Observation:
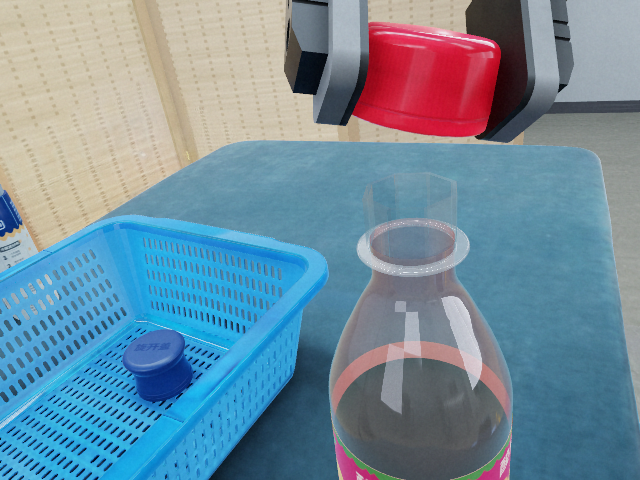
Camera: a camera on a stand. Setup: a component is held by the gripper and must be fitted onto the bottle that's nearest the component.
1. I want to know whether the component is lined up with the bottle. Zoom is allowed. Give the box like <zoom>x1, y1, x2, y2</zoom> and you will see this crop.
<zoom>180, 0, 560, 380</zoom>
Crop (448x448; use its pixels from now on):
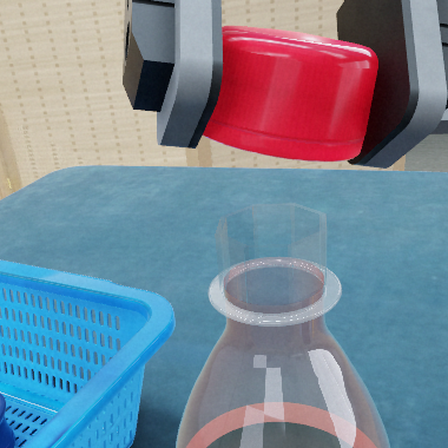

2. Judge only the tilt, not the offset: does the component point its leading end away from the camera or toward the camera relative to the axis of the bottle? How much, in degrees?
Toward, 4°

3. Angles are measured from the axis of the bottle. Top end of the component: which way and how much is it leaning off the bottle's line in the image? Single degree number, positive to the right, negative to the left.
14°

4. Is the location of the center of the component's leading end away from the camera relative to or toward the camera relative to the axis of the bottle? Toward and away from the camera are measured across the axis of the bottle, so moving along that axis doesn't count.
Toward

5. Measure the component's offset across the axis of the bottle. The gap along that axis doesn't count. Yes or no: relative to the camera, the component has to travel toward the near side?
No
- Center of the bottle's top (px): [271, 223]
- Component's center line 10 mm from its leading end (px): [286, 82]
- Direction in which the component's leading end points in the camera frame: [-0.13, 0.88, 0.46]
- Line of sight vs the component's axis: 79°
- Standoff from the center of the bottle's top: 23.5 mm
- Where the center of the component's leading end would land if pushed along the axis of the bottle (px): [277, 248]
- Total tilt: 15°
